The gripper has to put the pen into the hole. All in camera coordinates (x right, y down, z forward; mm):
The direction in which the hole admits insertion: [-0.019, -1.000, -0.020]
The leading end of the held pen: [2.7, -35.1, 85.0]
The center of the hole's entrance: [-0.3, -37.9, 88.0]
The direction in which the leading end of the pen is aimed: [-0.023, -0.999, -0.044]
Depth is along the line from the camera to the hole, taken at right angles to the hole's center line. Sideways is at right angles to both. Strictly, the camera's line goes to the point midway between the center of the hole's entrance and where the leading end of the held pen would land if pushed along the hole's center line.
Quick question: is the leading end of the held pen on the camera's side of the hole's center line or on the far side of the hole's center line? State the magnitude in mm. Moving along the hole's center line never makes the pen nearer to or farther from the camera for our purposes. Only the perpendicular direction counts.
camera's side, 3.0 mm

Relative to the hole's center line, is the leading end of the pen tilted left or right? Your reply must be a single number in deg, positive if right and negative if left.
0

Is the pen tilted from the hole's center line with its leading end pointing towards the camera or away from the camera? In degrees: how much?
towards, 1 deg

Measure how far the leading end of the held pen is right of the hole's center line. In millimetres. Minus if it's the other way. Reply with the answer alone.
3.0
